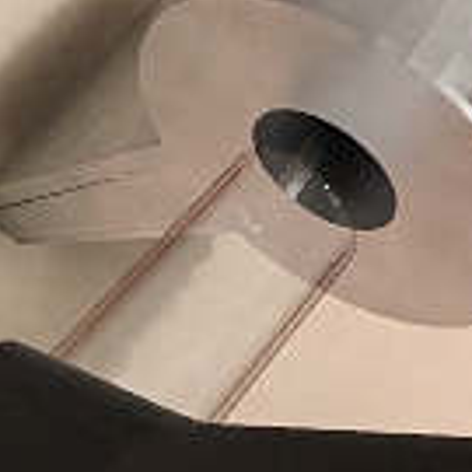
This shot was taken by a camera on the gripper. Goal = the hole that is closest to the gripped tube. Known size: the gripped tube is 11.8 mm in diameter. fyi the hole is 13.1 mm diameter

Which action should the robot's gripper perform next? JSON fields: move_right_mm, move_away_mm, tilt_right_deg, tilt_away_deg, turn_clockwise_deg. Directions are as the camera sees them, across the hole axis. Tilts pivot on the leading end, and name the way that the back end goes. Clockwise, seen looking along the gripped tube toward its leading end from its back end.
{"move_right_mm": 0.2, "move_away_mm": -2.3, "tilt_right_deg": 6, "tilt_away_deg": 5, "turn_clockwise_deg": 0}
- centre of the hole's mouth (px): (322, 171)
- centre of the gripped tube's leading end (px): (294, 207)
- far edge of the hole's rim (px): (299, 204)
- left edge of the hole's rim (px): (255, 122)
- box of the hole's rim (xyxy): [252, 109, 396, 230]
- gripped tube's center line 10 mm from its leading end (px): (217, 296)
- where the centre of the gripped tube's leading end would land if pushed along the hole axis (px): (312, 181)
